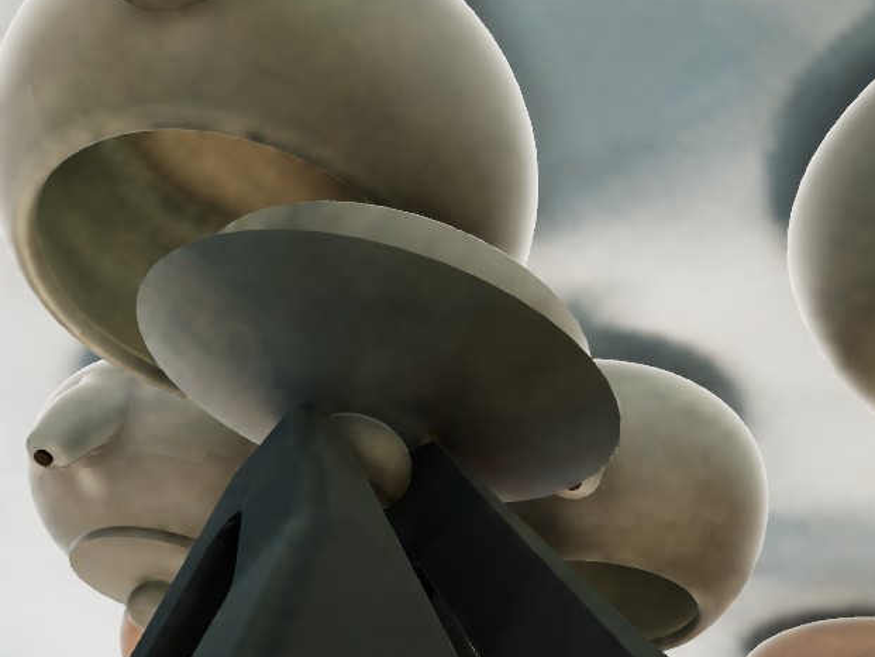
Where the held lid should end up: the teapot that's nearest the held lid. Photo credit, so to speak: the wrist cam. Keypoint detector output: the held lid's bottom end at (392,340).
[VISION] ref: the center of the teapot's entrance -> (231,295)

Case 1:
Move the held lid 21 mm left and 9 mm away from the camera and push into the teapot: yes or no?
No. Swing the held lid's rear end 3° right and 9° towards the camera, pivoting on its leading end. Then make that move, and slide it straight in.

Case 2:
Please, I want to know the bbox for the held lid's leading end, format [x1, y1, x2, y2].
[199, 197, 592, 438]

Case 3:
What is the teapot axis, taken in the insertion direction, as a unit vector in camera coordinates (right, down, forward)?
[0.12, -0.74, 0.66]

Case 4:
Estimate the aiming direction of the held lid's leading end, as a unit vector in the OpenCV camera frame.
[0.22, -0.81, 0.55]

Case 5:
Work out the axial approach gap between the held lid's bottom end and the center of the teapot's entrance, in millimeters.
7 mm

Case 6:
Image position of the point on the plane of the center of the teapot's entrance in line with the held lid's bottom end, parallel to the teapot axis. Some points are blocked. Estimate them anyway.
(401,301)

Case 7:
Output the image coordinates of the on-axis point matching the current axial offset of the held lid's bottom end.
(215,333)
